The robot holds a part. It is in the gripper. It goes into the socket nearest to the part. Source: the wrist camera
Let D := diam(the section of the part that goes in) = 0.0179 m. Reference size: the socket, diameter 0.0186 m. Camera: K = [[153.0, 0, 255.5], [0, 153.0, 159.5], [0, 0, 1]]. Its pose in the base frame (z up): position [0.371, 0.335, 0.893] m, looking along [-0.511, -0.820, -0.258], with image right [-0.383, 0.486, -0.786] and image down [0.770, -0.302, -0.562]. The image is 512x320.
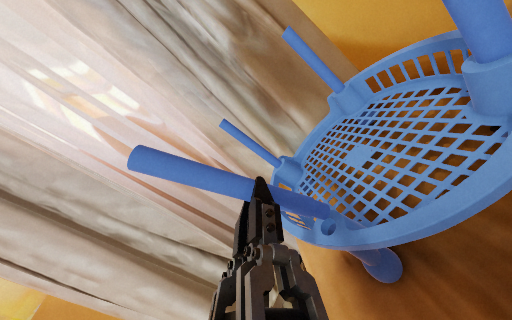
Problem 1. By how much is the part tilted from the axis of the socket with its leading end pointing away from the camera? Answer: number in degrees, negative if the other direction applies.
0
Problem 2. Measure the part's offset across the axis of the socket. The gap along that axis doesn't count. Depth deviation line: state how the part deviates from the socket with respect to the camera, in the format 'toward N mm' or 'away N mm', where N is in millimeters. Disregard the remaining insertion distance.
away 3 mm
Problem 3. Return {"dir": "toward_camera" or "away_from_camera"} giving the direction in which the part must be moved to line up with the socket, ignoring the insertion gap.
{"dir": "toward_camera"}
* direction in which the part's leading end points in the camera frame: [0.91, 0.32, 0.26]
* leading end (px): [324, 211]
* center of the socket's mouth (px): [327, 226]
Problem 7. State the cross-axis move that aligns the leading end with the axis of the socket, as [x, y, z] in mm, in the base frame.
[11.5, -3.0, 0.0]
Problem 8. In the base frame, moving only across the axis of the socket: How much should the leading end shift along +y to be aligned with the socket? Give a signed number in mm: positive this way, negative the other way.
-3
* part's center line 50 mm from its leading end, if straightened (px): [291, 187]
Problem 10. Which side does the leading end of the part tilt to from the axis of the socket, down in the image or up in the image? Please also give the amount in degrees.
up, 16°
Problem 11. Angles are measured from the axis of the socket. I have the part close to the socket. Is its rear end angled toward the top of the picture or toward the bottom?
Bottom
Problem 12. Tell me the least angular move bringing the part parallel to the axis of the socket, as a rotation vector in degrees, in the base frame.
[-8, -14, 0]
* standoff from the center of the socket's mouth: 12 mm
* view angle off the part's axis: 48°
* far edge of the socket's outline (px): [322, 222]
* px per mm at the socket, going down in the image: 0.9
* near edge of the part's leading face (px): [330, 215]
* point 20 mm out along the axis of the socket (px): [315, 218]
